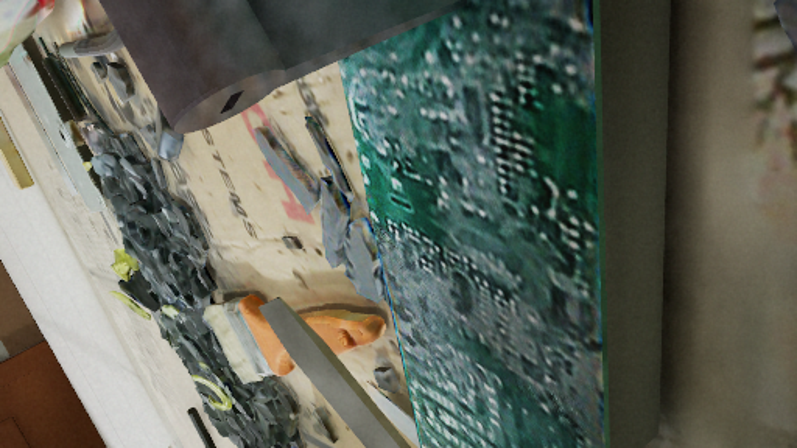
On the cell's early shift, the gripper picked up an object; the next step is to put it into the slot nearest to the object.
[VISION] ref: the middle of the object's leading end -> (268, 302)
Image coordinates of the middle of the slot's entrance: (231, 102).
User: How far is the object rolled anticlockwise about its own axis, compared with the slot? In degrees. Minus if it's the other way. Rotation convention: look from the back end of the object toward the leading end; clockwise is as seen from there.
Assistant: -16

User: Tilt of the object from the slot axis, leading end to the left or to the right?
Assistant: left

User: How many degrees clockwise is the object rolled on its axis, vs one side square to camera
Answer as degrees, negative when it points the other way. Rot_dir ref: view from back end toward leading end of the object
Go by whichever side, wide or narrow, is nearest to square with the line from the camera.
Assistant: 32

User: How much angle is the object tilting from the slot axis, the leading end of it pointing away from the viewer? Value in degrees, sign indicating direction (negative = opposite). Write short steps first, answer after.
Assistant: If it were straight, the object would be seen about 91° from end-on
It's seen about 99° from end-on
Its back end leans 99 - 91 = 8° away from the viewer, so its leading end points toward the viewer
Answer: -8

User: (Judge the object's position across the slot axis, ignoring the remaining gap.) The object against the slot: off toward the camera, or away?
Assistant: toward the camera

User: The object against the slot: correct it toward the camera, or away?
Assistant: away

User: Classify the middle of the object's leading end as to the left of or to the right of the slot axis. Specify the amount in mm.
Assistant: left, 8.9 mm

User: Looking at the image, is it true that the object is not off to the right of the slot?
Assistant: Yes
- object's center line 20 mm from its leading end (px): (361, 415)
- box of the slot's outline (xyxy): [219, 89, 244, 114]
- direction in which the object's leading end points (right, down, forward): [-0.60, -0.78, -0.17]
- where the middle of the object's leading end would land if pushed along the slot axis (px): (166, 124)
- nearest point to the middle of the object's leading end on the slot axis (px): (326, 268)
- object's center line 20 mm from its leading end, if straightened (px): (344, 434)
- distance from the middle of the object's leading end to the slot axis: 10.6 mm
